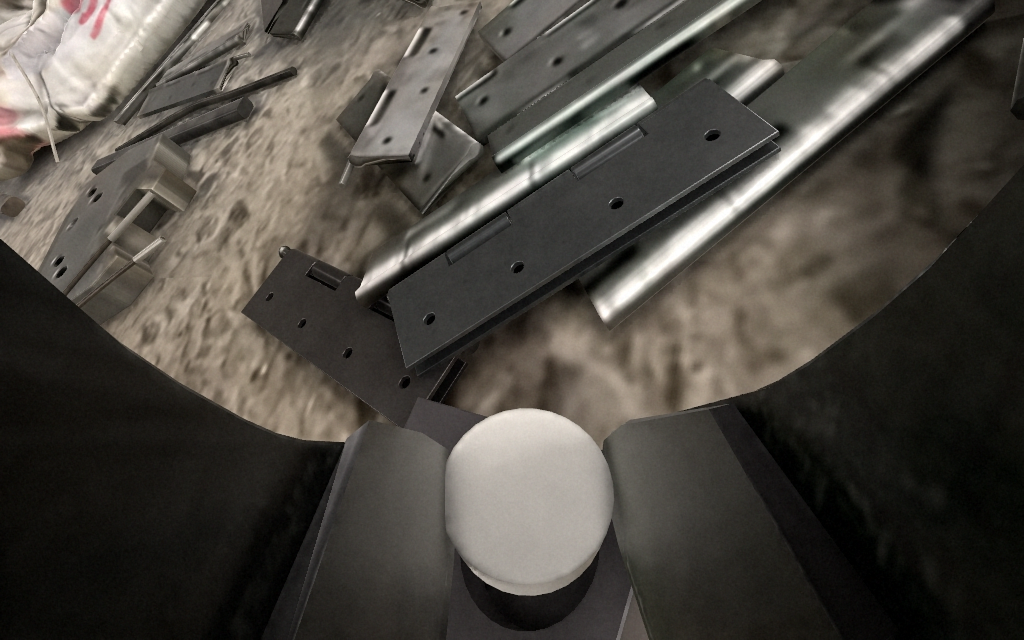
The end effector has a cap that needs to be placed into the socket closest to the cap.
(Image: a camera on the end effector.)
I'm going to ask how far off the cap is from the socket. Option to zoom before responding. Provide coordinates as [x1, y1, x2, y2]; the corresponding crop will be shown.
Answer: [350, 250, 740, 640]
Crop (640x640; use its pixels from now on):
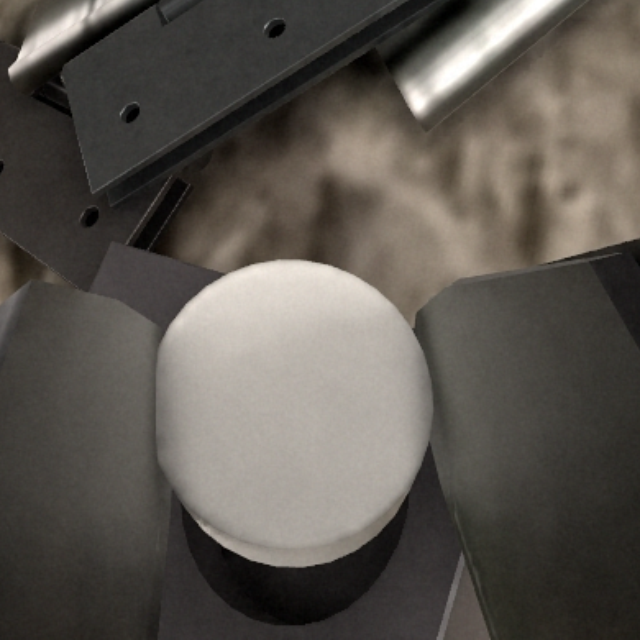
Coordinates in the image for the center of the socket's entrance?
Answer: [289, 479]
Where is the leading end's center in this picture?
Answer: [291, 426]
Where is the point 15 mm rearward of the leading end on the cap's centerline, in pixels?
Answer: [288, 390]
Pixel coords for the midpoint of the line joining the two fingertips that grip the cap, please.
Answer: [281, 301]
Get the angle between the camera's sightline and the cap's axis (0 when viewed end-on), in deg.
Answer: 14°
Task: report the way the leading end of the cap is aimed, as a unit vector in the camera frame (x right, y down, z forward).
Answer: [0.04, 0.55, 0.83]
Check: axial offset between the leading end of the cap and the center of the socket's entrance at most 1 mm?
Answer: no
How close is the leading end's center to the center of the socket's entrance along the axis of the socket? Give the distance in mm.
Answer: 12.4 mm
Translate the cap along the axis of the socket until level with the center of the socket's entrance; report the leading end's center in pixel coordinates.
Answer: [333, 447]
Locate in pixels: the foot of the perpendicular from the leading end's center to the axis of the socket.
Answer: [243, 462]
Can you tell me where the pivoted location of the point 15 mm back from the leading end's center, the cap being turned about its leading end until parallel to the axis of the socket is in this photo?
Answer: [229, 396]
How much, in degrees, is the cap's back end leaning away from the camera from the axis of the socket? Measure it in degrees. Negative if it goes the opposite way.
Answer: -22
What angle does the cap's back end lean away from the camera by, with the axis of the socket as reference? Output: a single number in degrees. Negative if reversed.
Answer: -22
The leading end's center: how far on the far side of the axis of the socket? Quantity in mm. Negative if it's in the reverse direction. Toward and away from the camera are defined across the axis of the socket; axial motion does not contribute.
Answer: -4.3
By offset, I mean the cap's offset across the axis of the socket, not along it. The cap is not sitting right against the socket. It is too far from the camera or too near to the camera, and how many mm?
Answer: Too near to the camera, by 4.3 mm.
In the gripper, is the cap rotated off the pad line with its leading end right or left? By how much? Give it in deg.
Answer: right, 1°
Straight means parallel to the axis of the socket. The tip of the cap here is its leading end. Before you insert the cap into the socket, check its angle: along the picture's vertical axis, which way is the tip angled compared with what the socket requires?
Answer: Down
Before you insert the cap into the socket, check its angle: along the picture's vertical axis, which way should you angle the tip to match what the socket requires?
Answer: Up
